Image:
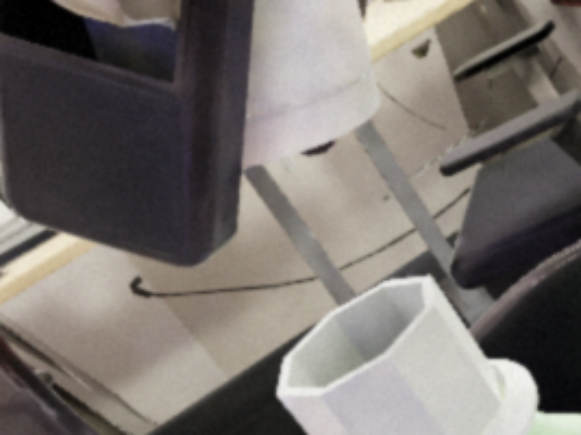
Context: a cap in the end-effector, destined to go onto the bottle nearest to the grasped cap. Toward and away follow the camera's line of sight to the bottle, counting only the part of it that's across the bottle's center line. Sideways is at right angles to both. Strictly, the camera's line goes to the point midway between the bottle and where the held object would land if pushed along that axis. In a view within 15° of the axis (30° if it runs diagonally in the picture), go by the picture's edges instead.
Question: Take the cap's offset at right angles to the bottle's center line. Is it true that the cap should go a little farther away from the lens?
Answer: Yes
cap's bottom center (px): [253, 128]
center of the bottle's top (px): [355, 333]
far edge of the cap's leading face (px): [236, 101]
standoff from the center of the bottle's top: 28.5 mm
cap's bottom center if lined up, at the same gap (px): [218, 147]
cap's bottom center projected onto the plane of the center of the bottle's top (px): [388, 319]
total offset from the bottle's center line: 5.0 mm
